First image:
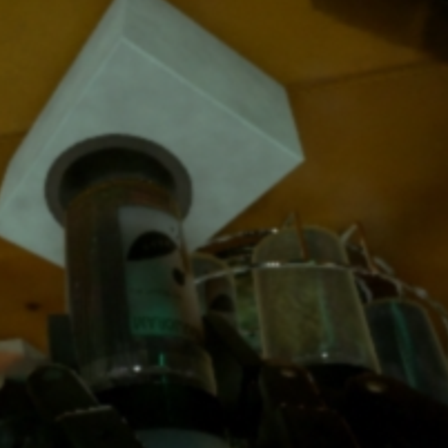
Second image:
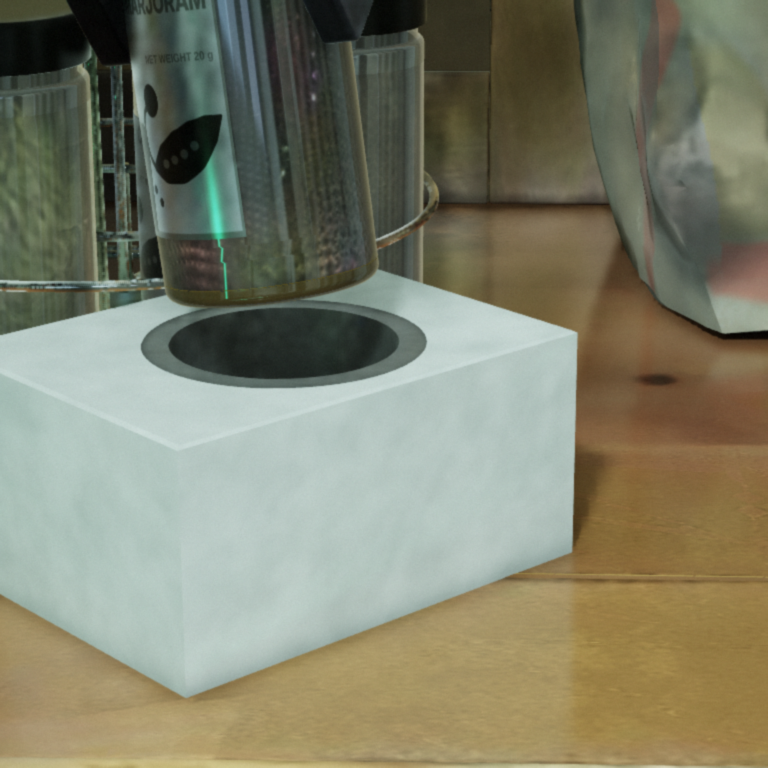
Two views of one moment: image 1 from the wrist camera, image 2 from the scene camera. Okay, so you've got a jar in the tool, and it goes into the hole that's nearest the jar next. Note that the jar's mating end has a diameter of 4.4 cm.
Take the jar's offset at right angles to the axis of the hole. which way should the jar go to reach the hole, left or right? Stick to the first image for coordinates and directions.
left
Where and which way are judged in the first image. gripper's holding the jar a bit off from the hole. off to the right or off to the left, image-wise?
to the right
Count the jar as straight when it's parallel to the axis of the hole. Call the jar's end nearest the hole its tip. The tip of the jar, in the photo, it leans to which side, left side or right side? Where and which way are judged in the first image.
left
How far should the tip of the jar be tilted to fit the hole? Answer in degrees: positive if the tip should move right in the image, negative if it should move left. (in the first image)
+9°
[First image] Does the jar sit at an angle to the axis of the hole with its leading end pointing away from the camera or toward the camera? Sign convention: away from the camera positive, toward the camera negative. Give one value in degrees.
-4
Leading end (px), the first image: (120, 217)
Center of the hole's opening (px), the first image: (117, 197)
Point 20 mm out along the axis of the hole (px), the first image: (113, 232)
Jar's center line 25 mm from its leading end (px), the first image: (126, 270)
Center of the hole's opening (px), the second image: (284, 341)
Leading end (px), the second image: (273, 287)
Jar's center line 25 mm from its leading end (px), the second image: (257, 165)
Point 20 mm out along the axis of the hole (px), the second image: (282, 247)
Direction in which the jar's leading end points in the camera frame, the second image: [0.12, 0.97, 0.21]
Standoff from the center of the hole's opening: 11.4 mm
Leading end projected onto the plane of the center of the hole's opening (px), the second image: (274, 340)
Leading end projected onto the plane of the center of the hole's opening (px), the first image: (122, 198)
